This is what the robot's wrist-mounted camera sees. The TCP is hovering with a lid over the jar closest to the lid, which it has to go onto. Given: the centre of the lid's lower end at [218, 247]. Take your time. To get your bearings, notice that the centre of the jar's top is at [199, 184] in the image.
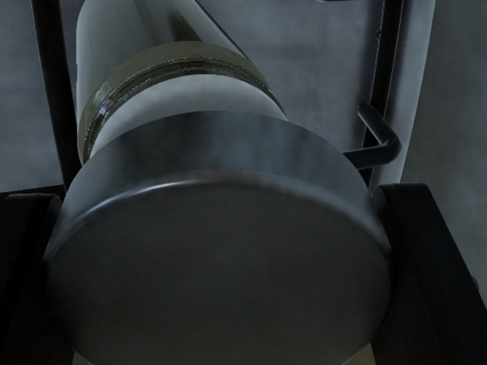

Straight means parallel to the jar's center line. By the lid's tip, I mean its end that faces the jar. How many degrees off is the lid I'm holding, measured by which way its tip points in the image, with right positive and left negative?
14°

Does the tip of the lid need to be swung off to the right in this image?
No.

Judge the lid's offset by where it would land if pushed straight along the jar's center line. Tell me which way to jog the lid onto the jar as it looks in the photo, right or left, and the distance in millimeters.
Right, 0.9 millimeters

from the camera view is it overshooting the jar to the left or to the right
to the left

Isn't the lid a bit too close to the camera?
Yes

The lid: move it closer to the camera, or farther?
Farther
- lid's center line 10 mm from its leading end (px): [218, 302]
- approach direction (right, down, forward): [-0.25, -0.49, 0.83]
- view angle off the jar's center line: 39°
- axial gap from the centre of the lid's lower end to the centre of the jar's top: 20.5 mm
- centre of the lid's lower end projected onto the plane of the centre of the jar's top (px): [186, 166]
